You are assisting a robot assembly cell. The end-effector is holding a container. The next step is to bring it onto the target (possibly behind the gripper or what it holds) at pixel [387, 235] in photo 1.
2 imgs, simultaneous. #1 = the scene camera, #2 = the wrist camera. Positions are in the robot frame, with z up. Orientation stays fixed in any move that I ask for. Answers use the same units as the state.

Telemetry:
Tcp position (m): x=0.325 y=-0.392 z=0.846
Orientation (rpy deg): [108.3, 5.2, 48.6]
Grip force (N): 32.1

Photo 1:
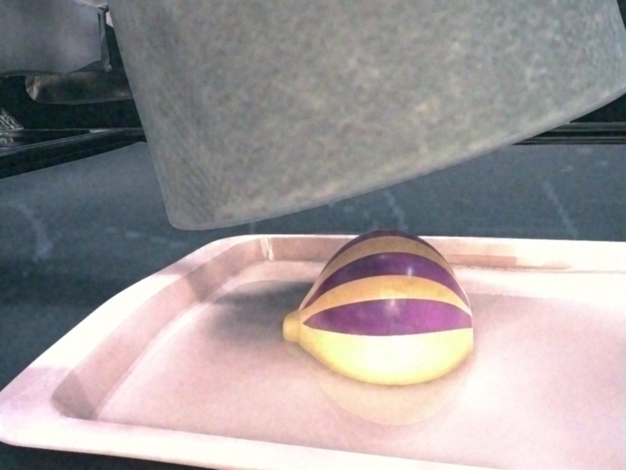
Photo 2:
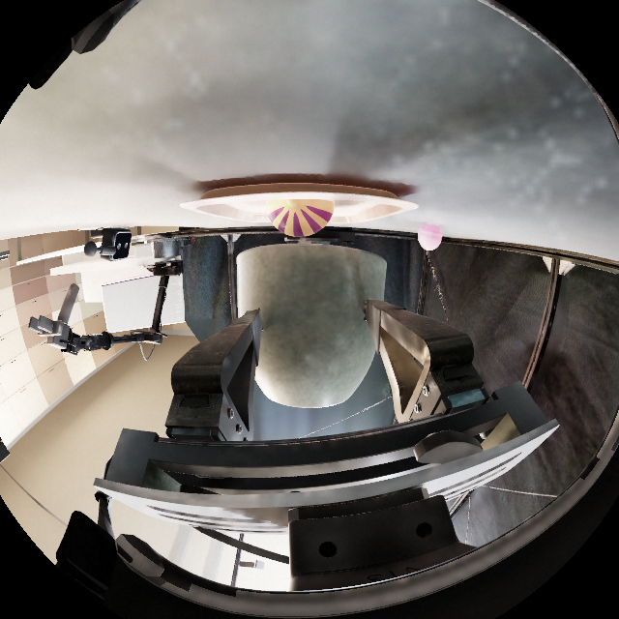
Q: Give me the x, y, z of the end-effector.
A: x=0.325 y=-0.392 z=0.846

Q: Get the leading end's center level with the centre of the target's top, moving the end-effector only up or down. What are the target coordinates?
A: x=0.325 y=-0.392 z=0.824
